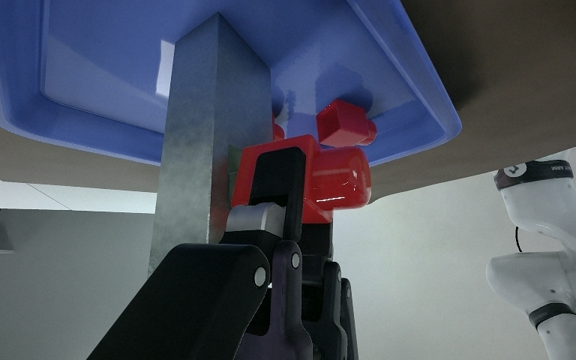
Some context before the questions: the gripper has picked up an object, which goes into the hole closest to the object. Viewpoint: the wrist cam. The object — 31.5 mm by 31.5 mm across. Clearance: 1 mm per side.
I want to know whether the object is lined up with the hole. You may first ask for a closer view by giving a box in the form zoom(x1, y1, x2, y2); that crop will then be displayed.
zoom(160, 30, 400, 270)
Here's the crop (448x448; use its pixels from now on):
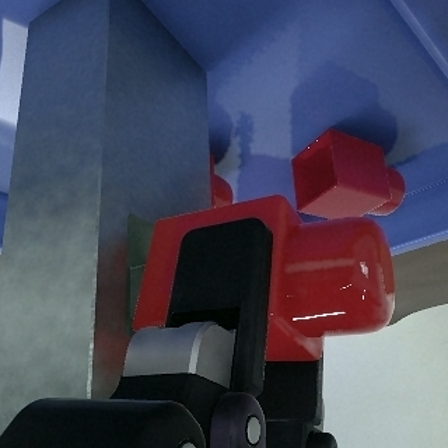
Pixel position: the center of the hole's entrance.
(168, 285)
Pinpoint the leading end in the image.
(179, 294)
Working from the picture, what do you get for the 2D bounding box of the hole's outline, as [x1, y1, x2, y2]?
[124, 211, 202, 349]
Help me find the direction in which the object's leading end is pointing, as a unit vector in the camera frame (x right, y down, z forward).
[-0.87, 0.10, 0.48]
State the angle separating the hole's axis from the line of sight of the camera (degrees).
53 degrees
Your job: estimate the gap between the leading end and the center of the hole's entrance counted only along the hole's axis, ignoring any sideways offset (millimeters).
3.5 mm
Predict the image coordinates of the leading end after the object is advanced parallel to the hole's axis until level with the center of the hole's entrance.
(169, 296)
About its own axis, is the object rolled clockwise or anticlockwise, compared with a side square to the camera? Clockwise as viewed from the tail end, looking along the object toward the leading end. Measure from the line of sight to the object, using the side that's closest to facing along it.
clockwise
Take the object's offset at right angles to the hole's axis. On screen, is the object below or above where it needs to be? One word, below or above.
below
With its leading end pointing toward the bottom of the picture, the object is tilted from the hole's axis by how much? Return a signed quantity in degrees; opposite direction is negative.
-5
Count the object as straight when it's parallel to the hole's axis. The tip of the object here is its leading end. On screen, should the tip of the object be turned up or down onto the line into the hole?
down
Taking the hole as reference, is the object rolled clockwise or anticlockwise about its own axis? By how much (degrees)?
clockwise, 10 degrees
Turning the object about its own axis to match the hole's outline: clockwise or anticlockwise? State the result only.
anticlockwise
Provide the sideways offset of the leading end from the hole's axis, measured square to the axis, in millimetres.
3.2 mm
